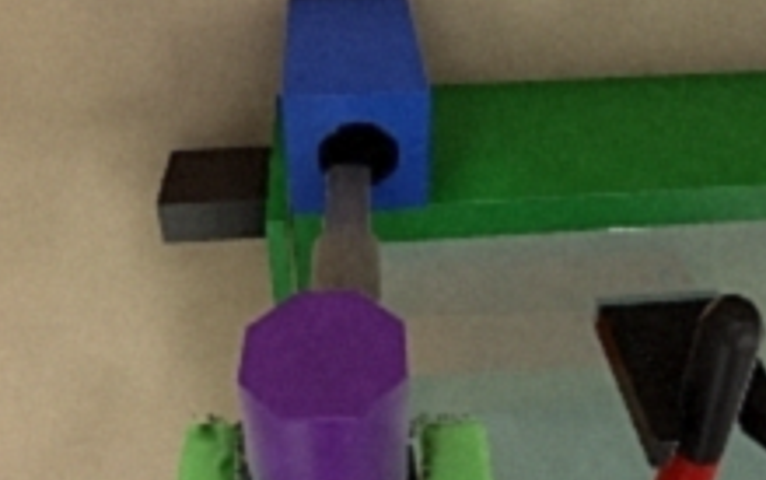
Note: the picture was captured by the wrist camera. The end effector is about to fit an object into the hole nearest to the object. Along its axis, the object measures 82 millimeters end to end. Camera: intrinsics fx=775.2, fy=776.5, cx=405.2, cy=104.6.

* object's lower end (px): [349, 175]
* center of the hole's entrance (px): [358, 156]
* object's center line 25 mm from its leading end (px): [346, 263]
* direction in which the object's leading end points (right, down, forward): [-0.05, -0.51, 0.86]
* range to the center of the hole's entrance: 15.2 cm
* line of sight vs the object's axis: 36°
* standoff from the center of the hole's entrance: 2 mm
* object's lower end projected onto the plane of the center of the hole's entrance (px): [348, 168]
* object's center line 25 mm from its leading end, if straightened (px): [354, 264]

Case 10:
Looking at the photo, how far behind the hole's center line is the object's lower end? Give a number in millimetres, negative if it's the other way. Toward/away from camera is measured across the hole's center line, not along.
3

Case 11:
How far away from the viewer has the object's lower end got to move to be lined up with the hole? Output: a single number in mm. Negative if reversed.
-3

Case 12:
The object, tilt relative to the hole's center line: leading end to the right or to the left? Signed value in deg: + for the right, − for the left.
3

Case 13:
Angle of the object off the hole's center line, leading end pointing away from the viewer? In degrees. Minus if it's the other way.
1
